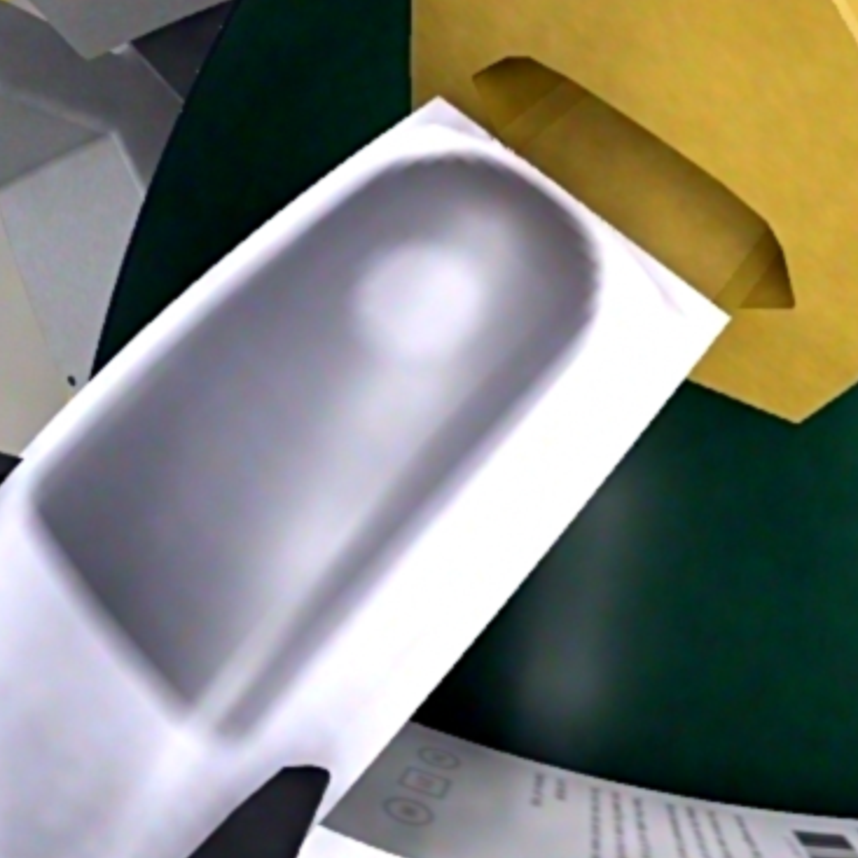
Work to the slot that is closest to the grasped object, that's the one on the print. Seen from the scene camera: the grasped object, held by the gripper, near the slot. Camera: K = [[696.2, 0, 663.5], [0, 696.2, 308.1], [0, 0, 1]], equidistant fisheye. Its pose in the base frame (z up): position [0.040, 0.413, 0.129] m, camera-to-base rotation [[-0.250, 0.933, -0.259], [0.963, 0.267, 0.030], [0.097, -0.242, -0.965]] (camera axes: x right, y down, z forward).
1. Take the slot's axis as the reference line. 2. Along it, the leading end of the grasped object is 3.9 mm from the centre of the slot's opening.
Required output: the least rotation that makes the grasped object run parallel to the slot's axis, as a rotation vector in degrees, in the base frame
[0, 2, 1]
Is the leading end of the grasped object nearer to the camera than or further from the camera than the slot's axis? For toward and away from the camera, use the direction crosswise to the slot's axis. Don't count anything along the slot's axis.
further
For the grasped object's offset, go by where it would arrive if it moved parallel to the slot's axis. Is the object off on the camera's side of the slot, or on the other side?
the other side
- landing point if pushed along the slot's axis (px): [590, 183]
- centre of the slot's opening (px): [624, 183]
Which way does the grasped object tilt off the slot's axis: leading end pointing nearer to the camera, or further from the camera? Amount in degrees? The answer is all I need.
1 degree further
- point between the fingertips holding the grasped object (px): [156, 640]
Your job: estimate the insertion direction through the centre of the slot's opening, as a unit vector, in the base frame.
[-0.89, 0.36, -0.28]
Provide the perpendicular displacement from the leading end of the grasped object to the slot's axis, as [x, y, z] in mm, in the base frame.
[0.6, 5.0, 4.4]
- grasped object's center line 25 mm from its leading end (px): [447, 316]
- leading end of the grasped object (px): [573, 199]
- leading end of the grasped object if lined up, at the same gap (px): [607, 200]
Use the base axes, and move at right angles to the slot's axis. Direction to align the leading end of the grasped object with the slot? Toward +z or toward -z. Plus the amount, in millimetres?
4 mm +z
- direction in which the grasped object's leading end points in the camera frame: [0.55, -0.64, 0.54]
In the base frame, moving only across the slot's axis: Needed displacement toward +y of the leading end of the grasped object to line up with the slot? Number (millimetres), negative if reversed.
5
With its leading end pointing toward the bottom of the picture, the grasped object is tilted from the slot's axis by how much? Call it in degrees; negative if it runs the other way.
2
